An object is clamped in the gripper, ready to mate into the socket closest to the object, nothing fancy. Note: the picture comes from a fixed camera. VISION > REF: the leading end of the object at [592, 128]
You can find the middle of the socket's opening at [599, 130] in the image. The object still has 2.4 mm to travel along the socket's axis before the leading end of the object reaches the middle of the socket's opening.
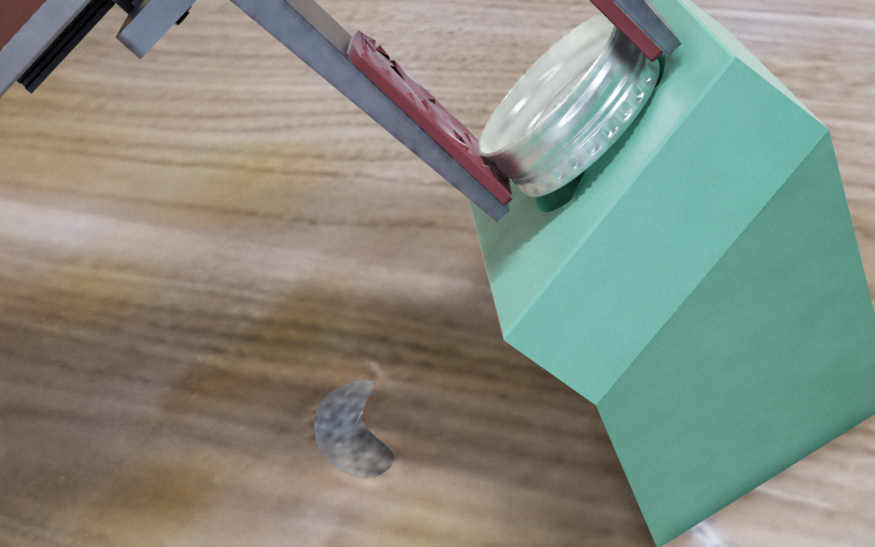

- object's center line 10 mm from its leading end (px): [558, 95]
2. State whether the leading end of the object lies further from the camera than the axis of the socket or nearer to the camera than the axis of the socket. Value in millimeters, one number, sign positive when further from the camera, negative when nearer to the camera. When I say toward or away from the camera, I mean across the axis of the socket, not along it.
-3.9
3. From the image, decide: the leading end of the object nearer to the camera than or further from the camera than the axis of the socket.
nearer
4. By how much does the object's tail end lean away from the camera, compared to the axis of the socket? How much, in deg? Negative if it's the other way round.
-1
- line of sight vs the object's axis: 74°
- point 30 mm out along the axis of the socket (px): [484, 43]
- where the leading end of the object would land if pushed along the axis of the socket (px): [601, 135]
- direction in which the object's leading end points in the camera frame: [0.71, 0.65, 0.27]
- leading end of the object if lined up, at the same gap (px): [589, 123]
